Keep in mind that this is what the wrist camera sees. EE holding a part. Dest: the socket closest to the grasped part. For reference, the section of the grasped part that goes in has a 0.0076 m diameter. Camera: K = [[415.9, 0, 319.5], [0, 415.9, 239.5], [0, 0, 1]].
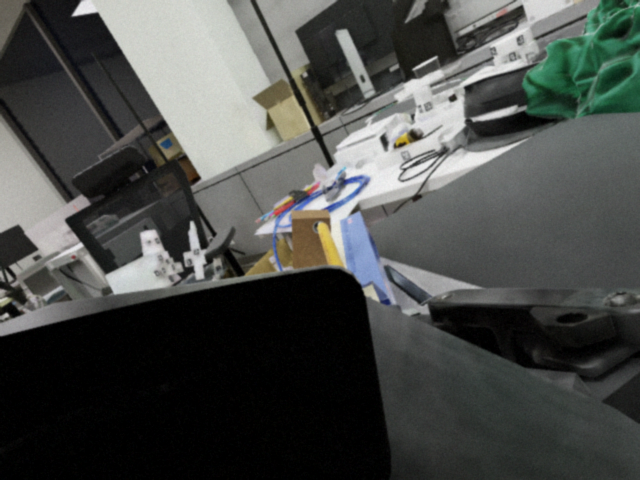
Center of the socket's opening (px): x=319, y=227
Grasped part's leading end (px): x=321, y=224
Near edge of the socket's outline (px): x=317, y=222
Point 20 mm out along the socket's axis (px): x=321, y=234
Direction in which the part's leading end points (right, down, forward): [-0.08, -0.27, 0.96]

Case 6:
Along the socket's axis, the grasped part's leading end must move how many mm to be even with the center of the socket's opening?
Unclear at this size: probably 9 to 42 mm. A closer look would settle it.
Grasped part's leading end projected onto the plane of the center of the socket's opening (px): x=319, y=218

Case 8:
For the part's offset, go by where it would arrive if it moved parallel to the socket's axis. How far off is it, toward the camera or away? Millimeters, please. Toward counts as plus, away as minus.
+7 mm

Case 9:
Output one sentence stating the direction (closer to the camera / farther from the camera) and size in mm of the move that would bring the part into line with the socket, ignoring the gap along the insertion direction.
Move it 7 mm farther from the camera.

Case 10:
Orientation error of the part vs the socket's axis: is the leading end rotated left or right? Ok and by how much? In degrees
Left, 1°

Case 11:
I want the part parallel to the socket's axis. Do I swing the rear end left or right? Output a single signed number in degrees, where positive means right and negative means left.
-1
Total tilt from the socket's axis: 2°
